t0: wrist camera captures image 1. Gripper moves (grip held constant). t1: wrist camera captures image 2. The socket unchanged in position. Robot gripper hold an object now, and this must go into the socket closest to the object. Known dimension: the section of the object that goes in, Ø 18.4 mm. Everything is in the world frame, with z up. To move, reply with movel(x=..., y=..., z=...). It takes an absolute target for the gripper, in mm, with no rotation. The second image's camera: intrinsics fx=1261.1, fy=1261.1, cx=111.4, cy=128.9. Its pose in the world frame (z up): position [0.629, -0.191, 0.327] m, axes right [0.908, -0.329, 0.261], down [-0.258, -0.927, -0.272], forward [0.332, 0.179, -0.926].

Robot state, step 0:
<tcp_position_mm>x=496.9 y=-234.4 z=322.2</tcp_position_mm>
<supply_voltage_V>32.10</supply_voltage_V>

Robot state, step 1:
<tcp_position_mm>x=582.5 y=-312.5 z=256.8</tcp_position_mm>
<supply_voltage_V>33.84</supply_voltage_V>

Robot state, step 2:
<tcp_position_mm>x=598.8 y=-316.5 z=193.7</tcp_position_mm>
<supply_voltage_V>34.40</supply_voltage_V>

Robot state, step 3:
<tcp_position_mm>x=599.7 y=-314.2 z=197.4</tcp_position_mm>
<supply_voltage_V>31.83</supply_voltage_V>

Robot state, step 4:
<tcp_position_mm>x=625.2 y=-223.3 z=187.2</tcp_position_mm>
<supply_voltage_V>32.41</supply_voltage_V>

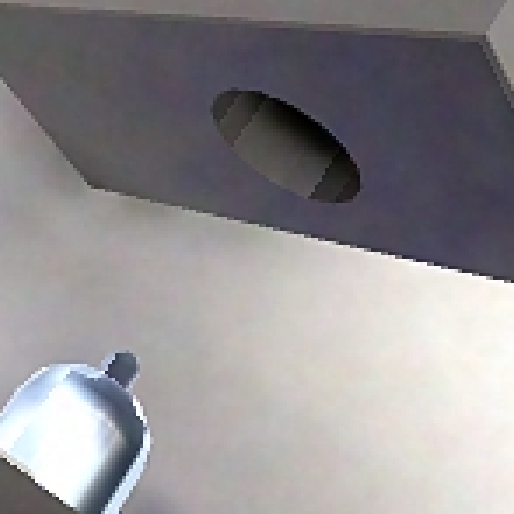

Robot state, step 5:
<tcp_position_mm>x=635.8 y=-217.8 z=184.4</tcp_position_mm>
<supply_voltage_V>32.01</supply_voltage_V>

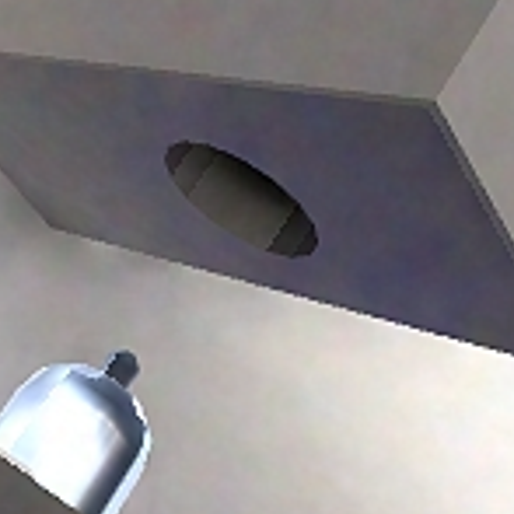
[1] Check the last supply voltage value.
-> 32.01 V
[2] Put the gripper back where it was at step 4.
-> movel(x=625.2, y=-223.3, z=187.2)
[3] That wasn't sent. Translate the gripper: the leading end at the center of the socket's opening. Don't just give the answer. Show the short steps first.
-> Now at x=635.8 y=-217.8 z=184.4
Move by x=21.6 y=14.5 z=0.2
x: 635.8 + 21.6 = 657.4
y: -217.8 + 14.5 = -203.3
z: 184.4 + 0.2 = 184.6
So: movel(x=657.4, y=-203.3, z=184.6)
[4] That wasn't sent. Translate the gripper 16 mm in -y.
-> movel(x=635.8, y=-233.8, z=184.4)
